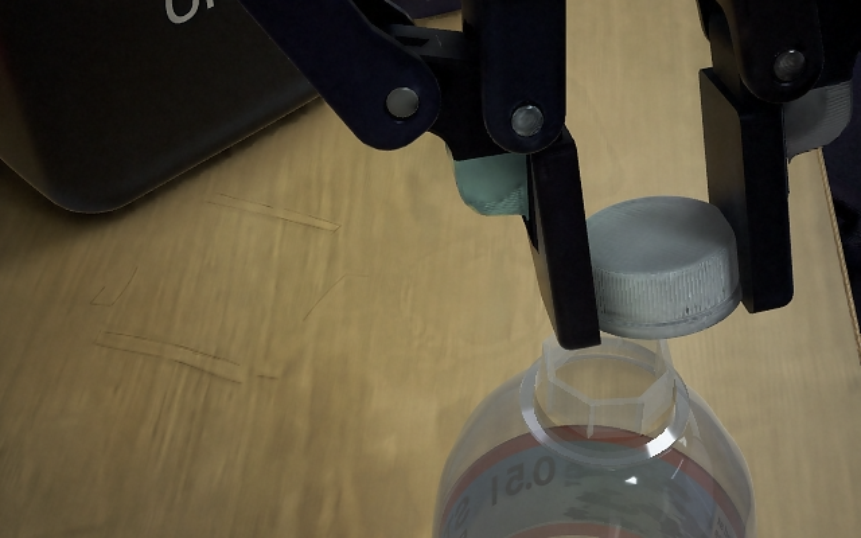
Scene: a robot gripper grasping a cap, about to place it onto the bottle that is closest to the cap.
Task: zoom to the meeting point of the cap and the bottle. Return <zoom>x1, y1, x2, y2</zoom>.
<zoom>460, 148, 850, 538</zoom>
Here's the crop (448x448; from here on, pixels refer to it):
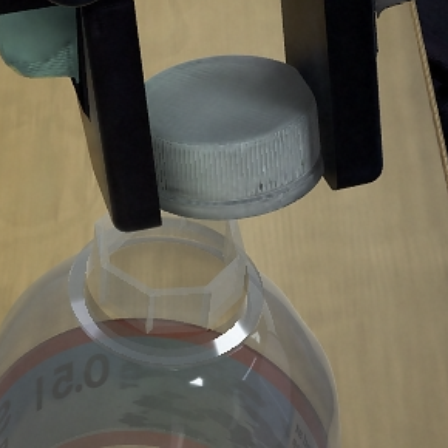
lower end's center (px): (227, 167)
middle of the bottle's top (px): (169, 240)
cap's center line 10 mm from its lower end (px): (222, 110)
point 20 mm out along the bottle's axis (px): (178, 144)
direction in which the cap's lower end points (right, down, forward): [0.17, 0.85, 0.49]
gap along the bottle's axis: 9.3 mm
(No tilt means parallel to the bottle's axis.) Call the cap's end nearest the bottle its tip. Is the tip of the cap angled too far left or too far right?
Too far right
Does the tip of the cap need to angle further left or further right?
Further left
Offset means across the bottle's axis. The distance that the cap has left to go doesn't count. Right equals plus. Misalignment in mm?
7.5 mm
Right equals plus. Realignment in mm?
-7.5 mm
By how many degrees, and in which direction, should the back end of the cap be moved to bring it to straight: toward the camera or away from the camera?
11°, toward the camera
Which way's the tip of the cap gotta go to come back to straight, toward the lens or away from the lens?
Away
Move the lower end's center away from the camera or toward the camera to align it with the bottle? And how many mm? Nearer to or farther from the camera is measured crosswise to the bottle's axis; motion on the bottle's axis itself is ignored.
7.6 mm toward
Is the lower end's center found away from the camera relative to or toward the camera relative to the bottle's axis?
away
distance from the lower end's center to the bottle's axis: 10.7 mm
